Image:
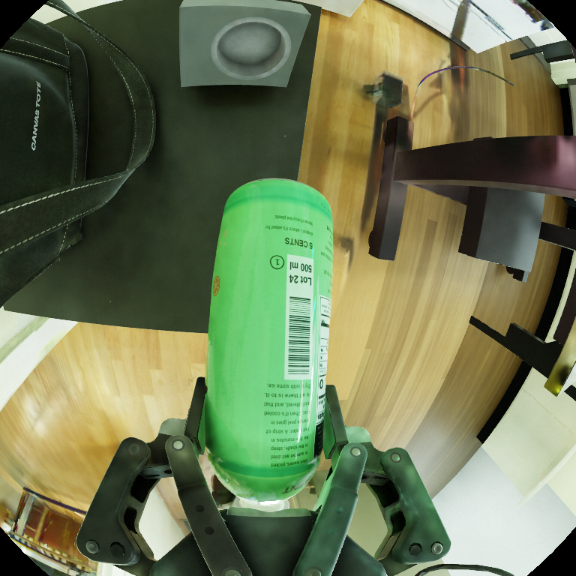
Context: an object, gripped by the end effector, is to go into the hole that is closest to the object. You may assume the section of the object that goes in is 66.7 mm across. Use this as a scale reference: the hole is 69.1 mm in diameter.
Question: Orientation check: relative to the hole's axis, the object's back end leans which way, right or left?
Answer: Left
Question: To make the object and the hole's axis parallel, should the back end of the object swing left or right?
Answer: Right
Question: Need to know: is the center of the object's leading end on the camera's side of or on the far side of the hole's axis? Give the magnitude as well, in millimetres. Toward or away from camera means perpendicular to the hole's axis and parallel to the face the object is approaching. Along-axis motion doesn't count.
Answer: Far side, 14.5 mm
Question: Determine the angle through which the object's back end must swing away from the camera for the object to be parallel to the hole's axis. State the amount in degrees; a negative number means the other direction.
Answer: 3
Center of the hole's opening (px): (251, 50)
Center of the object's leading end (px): (279, 204)
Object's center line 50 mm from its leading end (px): (273, 281)
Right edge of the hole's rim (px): (285, 44)
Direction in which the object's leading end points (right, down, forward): [0.05, -0.97, 0.22]
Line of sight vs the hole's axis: 26°
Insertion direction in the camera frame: [-0.17, -0.97, 0.19]
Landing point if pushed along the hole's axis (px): (252, 61)
